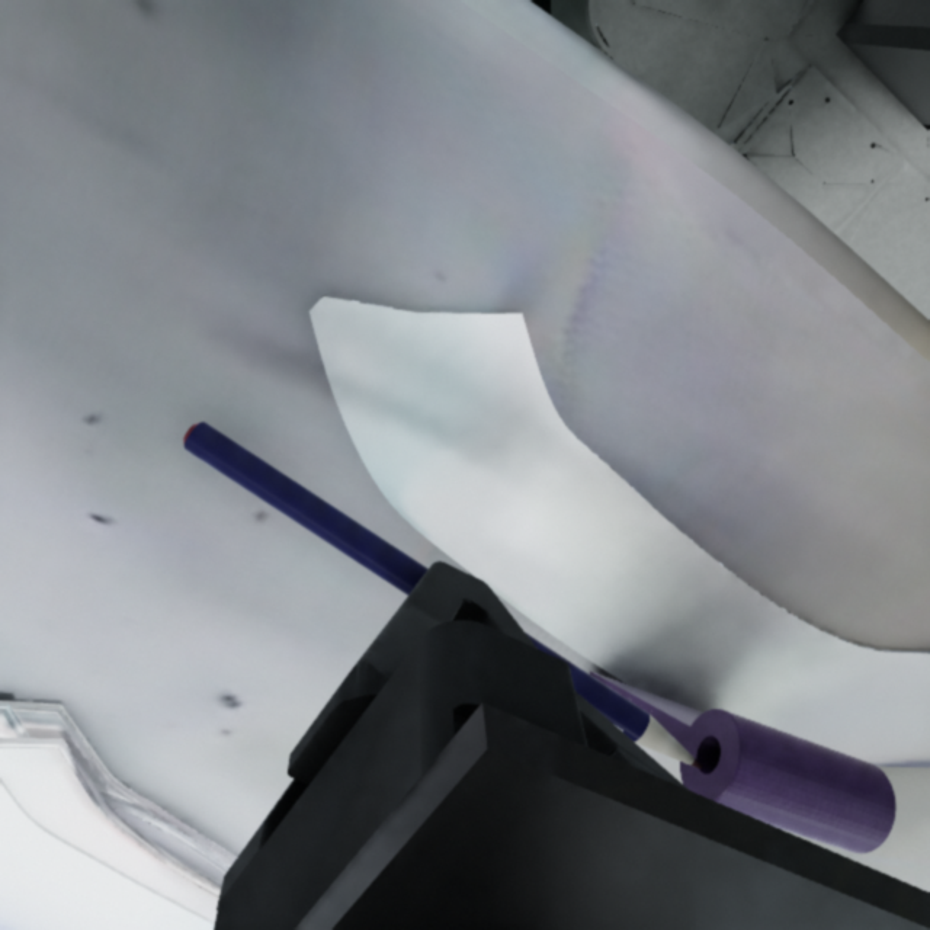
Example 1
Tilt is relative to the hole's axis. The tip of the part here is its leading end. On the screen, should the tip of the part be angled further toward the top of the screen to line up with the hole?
Yes
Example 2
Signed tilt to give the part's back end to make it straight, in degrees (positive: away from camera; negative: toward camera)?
-9°
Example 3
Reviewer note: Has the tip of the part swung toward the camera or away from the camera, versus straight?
The tip has swung 9° toward the camera.
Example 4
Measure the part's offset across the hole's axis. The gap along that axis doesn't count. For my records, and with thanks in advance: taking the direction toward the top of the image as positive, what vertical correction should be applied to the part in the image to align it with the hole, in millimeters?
+3 mm
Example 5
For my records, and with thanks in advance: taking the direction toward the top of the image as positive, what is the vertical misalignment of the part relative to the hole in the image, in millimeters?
-3 mm
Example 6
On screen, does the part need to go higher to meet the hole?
Yes
